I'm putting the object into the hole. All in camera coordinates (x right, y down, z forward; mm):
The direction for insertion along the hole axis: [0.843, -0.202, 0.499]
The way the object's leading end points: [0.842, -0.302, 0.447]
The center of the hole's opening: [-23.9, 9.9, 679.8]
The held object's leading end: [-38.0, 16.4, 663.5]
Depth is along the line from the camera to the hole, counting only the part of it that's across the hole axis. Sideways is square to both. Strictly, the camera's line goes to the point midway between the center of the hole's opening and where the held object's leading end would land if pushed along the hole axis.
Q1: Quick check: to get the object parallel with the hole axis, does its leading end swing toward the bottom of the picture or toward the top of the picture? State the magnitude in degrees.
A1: 6° down
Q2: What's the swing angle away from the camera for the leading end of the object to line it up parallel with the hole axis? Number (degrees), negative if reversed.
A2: 3
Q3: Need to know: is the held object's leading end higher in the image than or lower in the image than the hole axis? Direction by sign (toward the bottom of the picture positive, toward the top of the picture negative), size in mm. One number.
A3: 3
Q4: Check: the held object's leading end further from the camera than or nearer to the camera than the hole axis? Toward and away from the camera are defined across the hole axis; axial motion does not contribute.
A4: Nearer
